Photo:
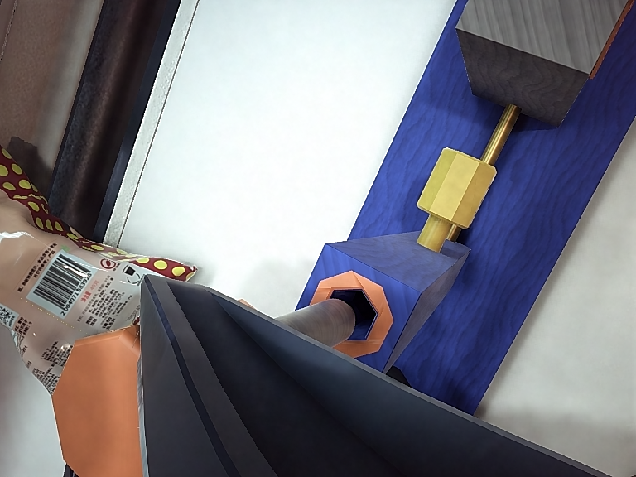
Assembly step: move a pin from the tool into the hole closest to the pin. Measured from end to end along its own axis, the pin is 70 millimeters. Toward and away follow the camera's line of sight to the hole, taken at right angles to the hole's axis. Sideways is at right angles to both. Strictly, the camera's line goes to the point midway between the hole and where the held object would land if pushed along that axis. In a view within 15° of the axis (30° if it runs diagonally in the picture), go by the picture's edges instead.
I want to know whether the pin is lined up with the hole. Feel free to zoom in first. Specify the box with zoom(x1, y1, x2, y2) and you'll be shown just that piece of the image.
zoom(280, 250, 400, 370)
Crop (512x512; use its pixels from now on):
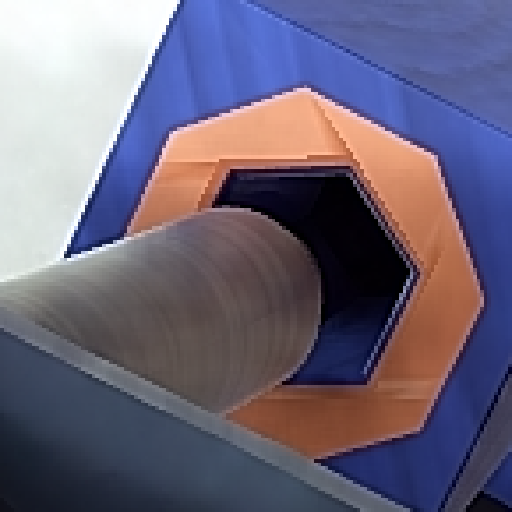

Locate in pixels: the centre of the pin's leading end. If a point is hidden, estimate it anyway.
[268, 284]

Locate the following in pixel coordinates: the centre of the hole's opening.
[294, 277]

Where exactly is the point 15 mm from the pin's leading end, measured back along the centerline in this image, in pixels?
[153, 336]

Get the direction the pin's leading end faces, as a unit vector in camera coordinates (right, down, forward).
[0.42, -0.03, 0.91]

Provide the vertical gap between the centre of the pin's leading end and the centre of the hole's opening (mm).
2.3 mm

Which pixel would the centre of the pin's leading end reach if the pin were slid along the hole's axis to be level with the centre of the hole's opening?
[280, 276]

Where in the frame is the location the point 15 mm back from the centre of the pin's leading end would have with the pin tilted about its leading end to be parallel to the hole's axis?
[179, 338]

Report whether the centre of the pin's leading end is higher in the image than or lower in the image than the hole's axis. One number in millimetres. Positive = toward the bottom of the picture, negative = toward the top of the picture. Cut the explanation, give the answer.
-0.4

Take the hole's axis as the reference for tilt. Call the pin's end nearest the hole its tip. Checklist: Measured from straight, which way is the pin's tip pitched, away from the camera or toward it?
The tip is pitched 4° toward the camera.

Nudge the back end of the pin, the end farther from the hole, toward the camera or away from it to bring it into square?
Toward the camera

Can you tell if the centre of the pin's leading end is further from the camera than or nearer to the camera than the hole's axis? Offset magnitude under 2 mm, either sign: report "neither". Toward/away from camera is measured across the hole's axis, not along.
neither

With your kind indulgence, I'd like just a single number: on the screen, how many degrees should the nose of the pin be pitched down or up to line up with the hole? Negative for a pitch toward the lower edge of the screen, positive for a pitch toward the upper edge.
+3°

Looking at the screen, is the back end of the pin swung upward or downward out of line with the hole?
upward

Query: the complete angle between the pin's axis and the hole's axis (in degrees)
5°

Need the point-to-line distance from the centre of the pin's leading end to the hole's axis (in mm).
0.8 mm
